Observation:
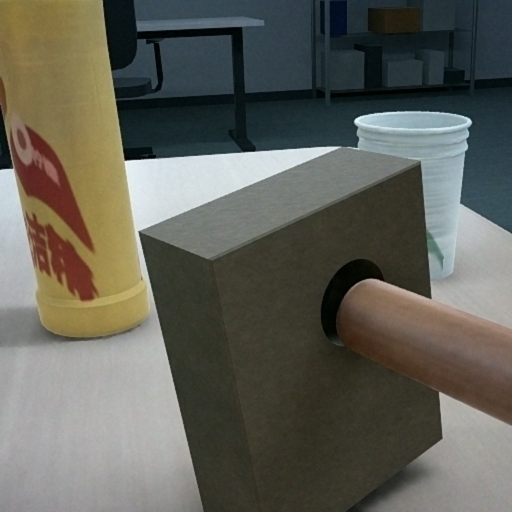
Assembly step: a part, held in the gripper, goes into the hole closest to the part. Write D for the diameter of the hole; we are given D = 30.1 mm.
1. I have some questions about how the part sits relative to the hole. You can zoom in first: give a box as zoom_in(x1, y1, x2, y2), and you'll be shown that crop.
zoom_in(262, 180, 512, 430)
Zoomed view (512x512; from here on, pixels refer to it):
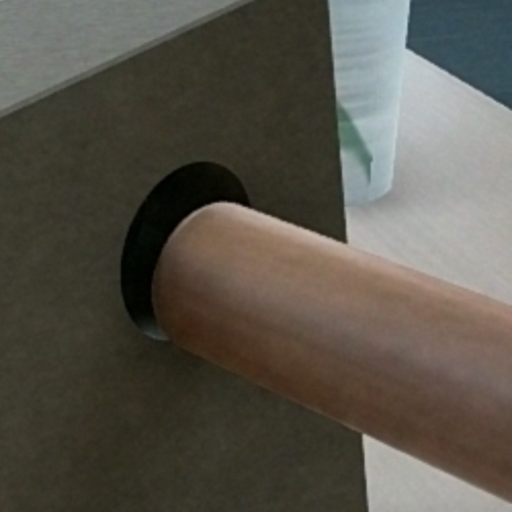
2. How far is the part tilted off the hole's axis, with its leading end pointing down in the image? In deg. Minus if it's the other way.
-1
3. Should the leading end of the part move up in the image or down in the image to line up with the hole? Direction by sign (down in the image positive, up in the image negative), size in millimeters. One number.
-2
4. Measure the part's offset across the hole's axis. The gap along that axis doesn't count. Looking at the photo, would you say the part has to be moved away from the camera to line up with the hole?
No
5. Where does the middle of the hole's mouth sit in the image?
(188, 251)
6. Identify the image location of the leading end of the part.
(201, 272)
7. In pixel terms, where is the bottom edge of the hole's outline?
(155, 338)
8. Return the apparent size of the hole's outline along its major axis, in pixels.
185
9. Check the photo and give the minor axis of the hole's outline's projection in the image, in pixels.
122
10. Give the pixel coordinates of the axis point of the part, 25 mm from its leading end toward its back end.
(318, 321)
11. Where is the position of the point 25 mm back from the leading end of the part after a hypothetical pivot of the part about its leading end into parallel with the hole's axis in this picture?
(320, 318)
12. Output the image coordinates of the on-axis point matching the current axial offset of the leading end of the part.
(196, 254)
